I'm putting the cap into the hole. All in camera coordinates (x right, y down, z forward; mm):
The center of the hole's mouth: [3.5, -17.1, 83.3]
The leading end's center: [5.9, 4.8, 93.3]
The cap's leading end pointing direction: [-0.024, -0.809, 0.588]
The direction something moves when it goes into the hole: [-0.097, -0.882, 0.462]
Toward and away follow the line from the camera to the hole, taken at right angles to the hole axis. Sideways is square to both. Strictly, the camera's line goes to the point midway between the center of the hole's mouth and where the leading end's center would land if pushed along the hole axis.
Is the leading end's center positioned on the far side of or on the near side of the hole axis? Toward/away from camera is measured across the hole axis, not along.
far side
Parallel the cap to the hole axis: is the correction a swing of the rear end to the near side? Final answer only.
no
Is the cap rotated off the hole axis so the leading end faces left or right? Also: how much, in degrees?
3 deg right
